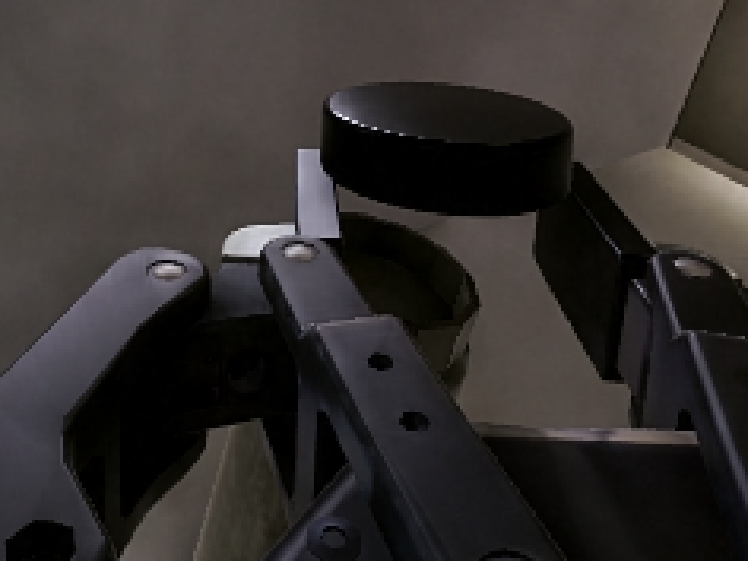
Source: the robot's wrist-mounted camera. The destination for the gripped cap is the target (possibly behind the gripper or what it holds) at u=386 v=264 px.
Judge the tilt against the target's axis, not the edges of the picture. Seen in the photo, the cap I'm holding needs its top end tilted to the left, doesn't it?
No

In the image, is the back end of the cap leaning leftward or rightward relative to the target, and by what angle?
Leftward, 14°

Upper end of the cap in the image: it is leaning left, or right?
left

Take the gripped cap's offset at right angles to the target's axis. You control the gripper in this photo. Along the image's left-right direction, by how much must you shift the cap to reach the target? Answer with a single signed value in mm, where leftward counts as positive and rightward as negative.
+4.2 mm

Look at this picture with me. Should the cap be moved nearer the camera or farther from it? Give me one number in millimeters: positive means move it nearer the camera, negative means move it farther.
-9.0 mm

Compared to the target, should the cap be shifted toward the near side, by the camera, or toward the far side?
Toward the far side, 9.0 mm.

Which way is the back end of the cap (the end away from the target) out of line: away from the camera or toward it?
Away from the camera

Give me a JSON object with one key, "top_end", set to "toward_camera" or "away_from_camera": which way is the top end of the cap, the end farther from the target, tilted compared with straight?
{"top_end": "away_from_camera"}
